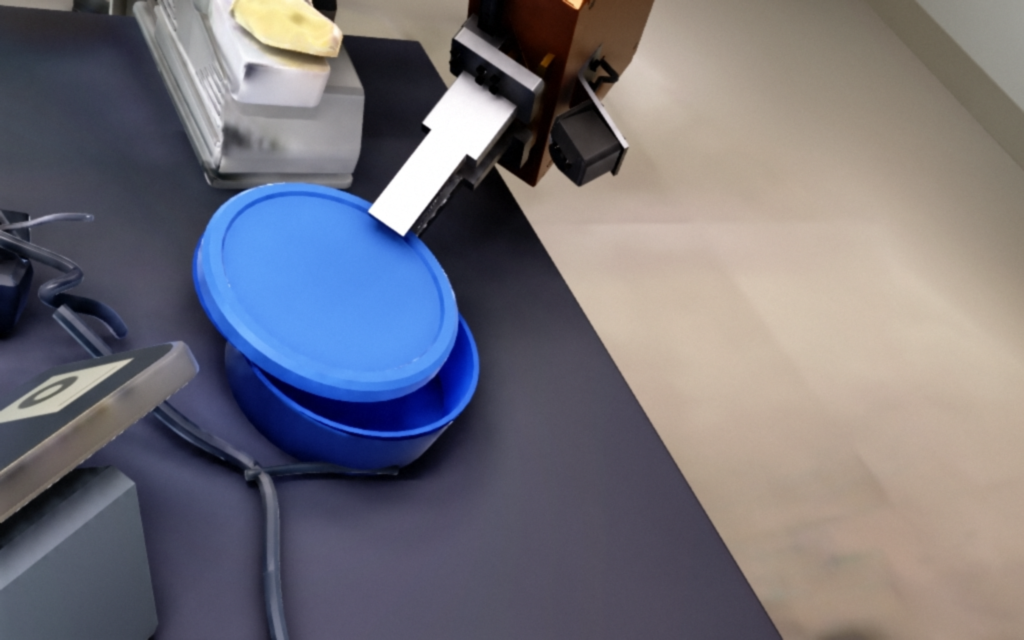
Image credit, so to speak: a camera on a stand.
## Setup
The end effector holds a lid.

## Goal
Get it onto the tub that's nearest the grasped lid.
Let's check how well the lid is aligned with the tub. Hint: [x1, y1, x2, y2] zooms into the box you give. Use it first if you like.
[200, 0, 790, 590]
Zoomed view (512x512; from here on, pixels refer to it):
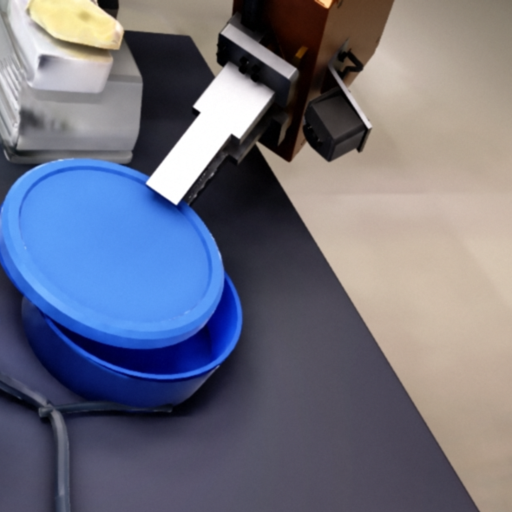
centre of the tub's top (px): [137, 289]
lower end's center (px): [111, 254]
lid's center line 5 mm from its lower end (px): [115, 245]
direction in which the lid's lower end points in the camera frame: [-0.40, 0.67, 0.63]
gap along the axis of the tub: 1 mm
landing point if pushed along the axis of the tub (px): [110, 256]
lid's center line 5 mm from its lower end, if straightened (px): [115, 245]

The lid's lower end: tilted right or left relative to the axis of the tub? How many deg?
0°

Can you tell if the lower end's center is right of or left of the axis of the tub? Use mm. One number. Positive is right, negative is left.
-15

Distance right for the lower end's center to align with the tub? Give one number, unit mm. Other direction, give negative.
15

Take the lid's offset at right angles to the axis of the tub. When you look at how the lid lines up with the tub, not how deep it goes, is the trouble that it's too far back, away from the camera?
Yes

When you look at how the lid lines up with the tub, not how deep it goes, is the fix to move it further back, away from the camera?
No
